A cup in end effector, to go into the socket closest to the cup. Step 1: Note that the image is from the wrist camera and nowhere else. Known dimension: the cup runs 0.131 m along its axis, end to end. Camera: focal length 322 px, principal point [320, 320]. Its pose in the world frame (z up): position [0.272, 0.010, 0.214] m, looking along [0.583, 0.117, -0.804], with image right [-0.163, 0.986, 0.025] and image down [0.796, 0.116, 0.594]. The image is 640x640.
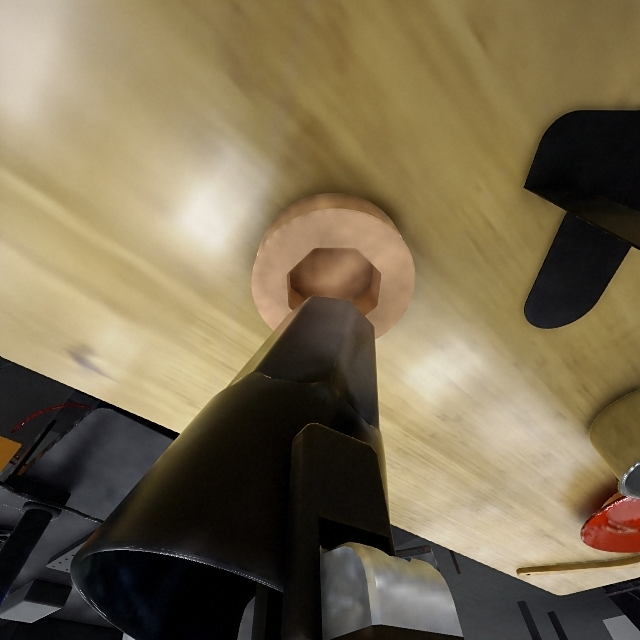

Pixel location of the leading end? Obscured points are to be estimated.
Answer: [329, 335]
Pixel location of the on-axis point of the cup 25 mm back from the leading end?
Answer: [320, 361]
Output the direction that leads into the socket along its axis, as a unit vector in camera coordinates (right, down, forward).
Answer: [-0.03, -0.59, 0.80]
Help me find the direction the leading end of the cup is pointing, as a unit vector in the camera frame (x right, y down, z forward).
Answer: [0.20, -0.49, 0.85]
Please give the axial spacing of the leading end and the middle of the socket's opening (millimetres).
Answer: 23.5
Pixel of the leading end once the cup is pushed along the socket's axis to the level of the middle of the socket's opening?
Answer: [327, 312]
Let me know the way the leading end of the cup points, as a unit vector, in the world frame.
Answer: [0.07, 0.24, -0.97]
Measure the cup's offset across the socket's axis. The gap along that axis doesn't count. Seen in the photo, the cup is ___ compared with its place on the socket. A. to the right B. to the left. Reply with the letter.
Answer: B
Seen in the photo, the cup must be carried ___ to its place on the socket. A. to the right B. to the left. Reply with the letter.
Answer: A
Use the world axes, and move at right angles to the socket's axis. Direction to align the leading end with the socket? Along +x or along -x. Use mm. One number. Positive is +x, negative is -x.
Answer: -15.8
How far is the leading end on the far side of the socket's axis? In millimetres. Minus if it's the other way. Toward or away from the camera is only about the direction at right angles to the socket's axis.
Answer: 15.0
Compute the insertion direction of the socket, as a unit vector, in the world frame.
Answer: [0.00, 0.00, -1.00]
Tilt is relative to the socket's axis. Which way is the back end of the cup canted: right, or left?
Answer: It's canted left.
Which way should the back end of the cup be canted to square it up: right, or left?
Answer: It should be canted right.
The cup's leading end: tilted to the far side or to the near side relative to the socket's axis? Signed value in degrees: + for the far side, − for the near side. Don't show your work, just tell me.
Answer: 8
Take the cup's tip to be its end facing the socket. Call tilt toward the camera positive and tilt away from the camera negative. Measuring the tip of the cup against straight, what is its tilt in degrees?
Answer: -8°
